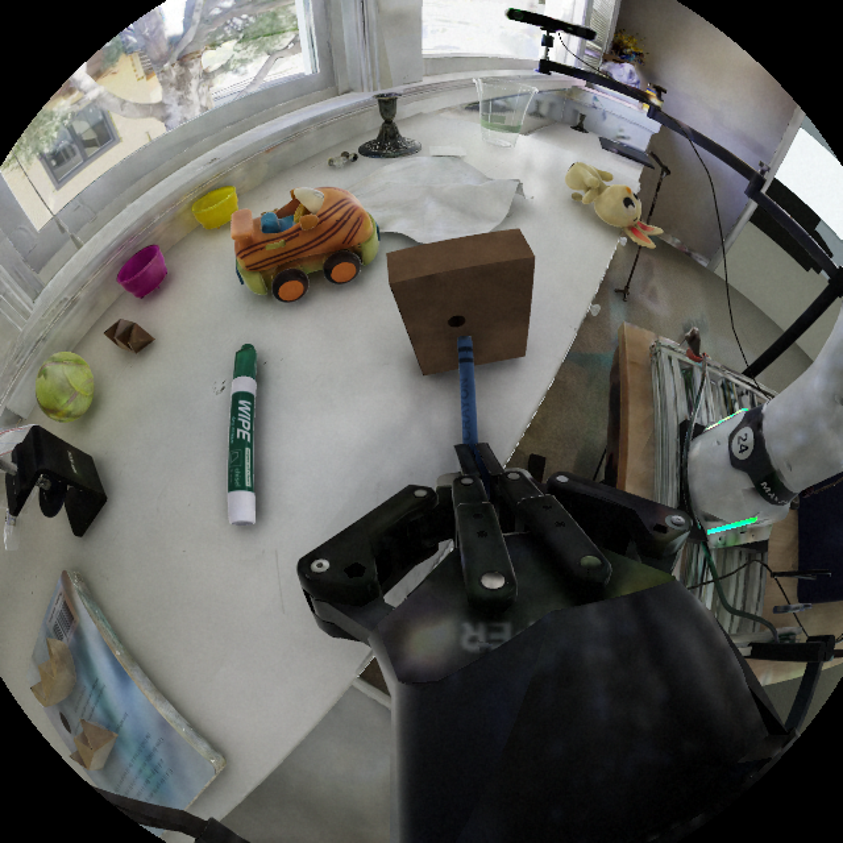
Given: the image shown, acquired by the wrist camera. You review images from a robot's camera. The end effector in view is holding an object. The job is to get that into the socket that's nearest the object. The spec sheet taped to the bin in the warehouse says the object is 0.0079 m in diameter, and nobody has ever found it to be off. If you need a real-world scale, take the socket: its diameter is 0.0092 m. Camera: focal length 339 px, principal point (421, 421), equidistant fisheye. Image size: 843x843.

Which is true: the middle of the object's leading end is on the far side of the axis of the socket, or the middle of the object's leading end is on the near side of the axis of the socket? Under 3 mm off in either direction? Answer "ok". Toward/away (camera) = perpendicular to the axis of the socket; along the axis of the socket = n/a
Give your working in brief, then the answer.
Leading end at (464, 337), socket at (456, 321)
Gap along the axis ≈ 5.0 mm
Pushed straight in, it lands at (462, 329)
Its miss has a component of 9.4 px to the far side
Scale that way ≈ 1.2 px/mm
Offset = 9.4 / 1.2 = 7.8 mm
Answer: far side
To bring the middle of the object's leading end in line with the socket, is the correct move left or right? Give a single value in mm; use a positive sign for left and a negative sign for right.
+1.9
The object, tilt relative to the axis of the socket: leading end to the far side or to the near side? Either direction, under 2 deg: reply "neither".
near side
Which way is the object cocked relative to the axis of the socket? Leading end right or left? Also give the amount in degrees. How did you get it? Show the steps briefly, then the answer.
Leading end at (464, 337)
50 mm back along its center line: (469, 432)
If it were straight, that would be at (484, 423)
The difference has a component of 16.4 px left
At about 2.08 px/mm, that's 16.4 / 2.08 = 7.9 mm
Its back end leans asin(7.9 / 50) = 9° that way, so its leading end points right
Answer: right, 9 deg
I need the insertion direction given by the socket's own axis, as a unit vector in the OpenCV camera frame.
[-0.12, -0.90, 0.42]
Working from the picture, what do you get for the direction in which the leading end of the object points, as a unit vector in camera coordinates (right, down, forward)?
[-0.04, -1.00, 0.04]
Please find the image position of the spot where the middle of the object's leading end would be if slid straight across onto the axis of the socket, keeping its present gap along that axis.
(458, 328)
